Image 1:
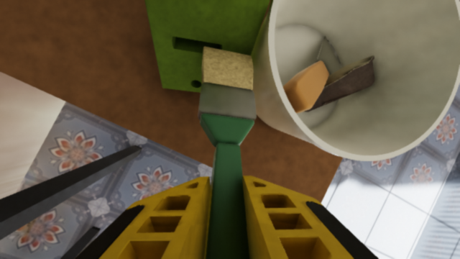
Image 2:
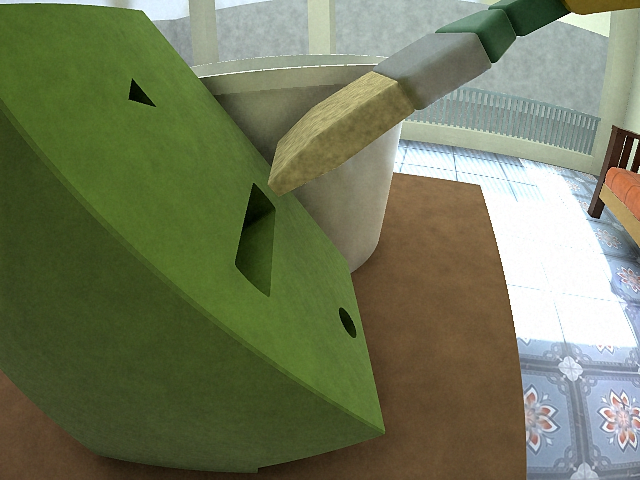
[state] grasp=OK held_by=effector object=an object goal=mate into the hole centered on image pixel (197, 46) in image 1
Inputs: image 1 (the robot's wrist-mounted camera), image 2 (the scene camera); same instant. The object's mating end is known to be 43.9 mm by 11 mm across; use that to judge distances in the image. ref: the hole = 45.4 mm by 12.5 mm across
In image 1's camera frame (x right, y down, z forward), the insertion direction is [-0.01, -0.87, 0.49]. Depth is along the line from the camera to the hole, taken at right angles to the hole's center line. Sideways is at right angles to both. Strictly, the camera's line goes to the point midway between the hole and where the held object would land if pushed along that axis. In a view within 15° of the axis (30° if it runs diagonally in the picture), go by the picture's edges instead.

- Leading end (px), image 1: (227, 53)
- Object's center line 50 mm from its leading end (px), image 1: (227, 94)
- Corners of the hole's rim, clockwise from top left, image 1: (171, 36), (222, 44), (220, 56), (172, 48)
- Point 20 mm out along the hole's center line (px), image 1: (195, 61)
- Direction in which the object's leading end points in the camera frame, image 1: [0.00, -0.85, 0.53]
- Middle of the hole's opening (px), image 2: (259, 230)
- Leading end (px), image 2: (277, 164)
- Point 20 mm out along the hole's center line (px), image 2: (318, 192)
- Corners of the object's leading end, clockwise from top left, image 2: (277, 140), (285, 151), (278, 199), (266, 185)
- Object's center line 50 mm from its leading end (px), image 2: (401, 80)
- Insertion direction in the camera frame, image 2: [-0.83, 0.49, 0.26]
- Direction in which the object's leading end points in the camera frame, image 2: [-0.81, 0.51, 0.30]
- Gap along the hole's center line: 8.8 mm
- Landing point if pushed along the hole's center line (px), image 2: (257, 178)
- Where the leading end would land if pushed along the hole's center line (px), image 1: (227, 47)
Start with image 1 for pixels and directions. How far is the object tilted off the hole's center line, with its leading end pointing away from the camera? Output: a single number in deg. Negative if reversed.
2
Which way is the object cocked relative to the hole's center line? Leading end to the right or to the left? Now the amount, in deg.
Right, 1°
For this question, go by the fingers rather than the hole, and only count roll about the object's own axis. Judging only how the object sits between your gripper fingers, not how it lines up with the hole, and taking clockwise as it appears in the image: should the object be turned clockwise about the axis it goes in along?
No
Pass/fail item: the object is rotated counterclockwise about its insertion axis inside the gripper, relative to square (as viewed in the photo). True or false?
False
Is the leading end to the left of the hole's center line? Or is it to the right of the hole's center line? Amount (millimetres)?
Right, 27.6 mm
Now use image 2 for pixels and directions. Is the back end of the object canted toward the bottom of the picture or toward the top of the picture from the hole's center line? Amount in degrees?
Up, 2°
